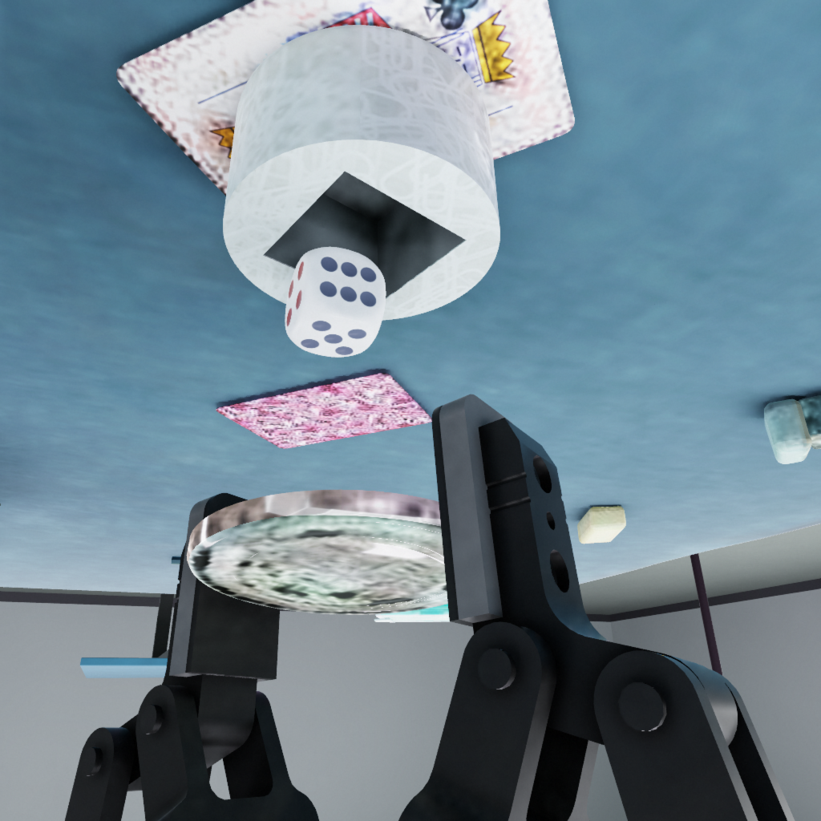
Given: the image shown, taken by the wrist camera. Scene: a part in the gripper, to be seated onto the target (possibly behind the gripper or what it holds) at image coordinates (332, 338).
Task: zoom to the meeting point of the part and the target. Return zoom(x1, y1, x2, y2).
zoom(100, 310, 520, 730)
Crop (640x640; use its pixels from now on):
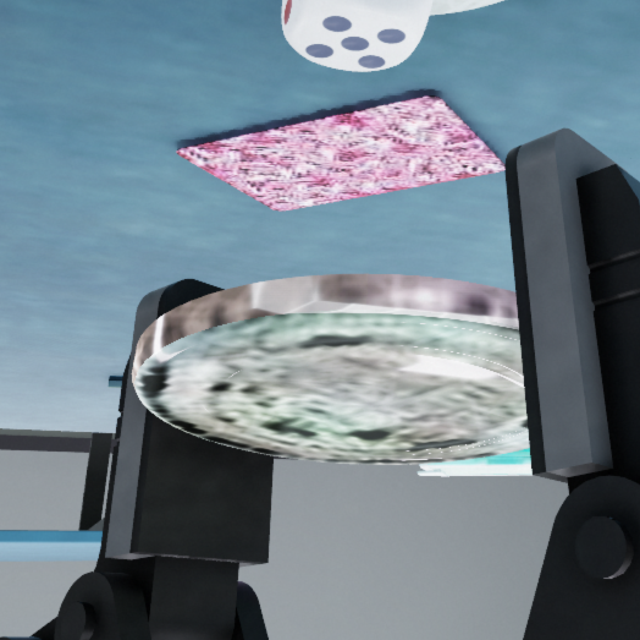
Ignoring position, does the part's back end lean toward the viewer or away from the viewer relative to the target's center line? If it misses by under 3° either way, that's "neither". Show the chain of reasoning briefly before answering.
If it were straight, the part would be seen about 79° from end-on
It's seen about 70° from end-on
Its back end leans 79 - 70 = 9° toward the viewer, so its leading end points away from the viewer
=> Toward
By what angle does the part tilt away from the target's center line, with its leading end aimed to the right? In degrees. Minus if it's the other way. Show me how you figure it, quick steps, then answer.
Leading end at (379, 374)
10 mm back along its center line: (376, 453)
If it were straight, that would be at (377, 455)
The difference has a component of 1.6 px to the left
At about 8.15 px/mm, that's 1.6 / 8.15 = 0.2 mm
Its back end leans asin(0.2 / 10) = 1° that way, so its leading end points to the right
=> 1
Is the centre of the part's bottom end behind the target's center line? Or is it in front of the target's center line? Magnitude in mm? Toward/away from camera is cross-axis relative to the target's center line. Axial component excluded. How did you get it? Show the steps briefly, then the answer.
Leading end at (379, 374), target at (354, 43)
Gap along the axis ≈ 43.1 mm
Pushed straight on, it lands at (385, 77)
Its miss has a component of 32.5 px away from the viewer
Scale that way ≈ 3.5 px/mm
Offset = 32.5 / 3.5 = 9.3 mm
=> Behind, 9.3 mm
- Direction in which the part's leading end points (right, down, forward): [-0.01, -0.84, 0.53]
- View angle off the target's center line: 60°
